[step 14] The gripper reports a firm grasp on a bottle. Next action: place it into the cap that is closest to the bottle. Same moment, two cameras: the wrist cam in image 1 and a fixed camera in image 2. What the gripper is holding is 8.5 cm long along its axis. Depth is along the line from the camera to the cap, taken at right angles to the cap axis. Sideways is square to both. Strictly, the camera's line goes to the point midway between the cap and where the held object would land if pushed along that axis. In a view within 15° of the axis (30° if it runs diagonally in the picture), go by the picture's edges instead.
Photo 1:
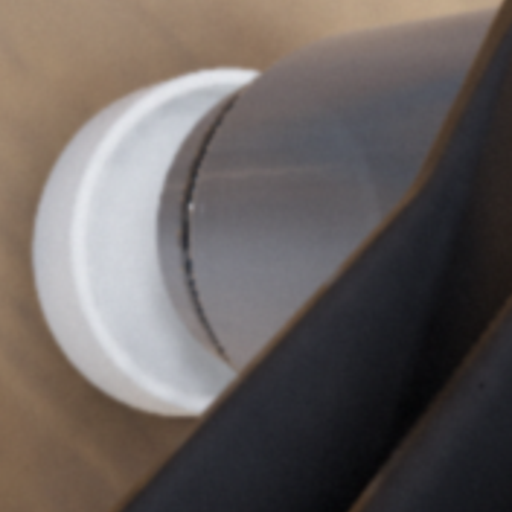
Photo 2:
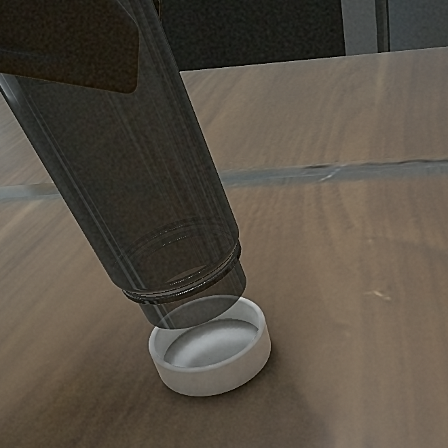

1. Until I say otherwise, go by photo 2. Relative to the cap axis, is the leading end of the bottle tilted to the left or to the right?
right
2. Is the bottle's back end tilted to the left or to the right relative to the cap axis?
left
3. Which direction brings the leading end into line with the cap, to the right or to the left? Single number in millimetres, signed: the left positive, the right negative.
0.2
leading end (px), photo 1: (302, 224)
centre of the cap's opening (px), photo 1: (238, 237)
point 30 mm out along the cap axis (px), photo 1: (389, 211)
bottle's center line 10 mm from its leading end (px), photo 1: (348, 224)
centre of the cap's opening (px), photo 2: (206, 329)
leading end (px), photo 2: (195, 294)
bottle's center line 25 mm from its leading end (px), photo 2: (159, 218)
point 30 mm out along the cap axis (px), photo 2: (178, 244)
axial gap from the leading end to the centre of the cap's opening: 13.2 mm
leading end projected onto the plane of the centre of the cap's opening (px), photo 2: (207, 329)
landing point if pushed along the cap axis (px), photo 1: (240, 235)
